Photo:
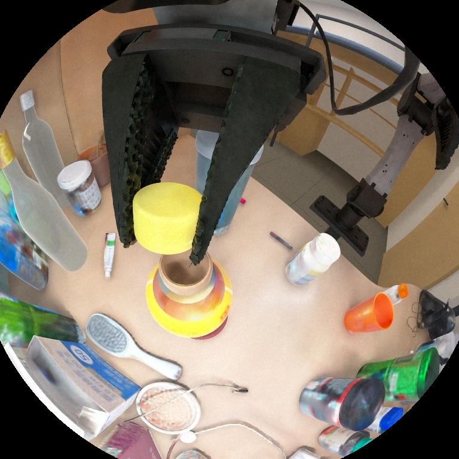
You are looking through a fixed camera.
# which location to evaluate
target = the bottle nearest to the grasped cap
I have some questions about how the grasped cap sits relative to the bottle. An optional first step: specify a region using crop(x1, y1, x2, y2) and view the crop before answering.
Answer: crop(80, 160, 230, 310)
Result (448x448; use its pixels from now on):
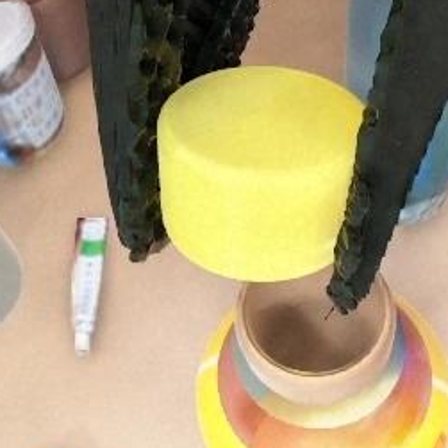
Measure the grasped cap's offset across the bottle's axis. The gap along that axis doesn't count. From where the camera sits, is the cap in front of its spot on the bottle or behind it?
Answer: behind
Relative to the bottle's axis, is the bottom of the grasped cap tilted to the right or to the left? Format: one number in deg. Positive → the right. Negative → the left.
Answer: -8.6
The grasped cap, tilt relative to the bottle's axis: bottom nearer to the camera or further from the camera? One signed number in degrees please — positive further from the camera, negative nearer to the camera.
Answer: -13.5
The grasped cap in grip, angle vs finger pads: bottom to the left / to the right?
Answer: left
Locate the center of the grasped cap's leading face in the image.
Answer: (262, 207)
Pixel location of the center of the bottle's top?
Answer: (314, 306)
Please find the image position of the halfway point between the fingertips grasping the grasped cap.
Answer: (245, 274)
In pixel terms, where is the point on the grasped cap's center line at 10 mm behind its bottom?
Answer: (264, 152)
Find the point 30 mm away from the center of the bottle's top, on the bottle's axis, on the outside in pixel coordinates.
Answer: (304, 192)
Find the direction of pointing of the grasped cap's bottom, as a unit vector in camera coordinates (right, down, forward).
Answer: [-0.24, 0.76, 0.60]
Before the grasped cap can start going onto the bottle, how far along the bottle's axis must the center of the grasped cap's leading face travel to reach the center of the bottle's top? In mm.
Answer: 11.5 mm
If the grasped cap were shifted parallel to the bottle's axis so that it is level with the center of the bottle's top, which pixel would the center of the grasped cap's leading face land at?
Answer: (269, 246)
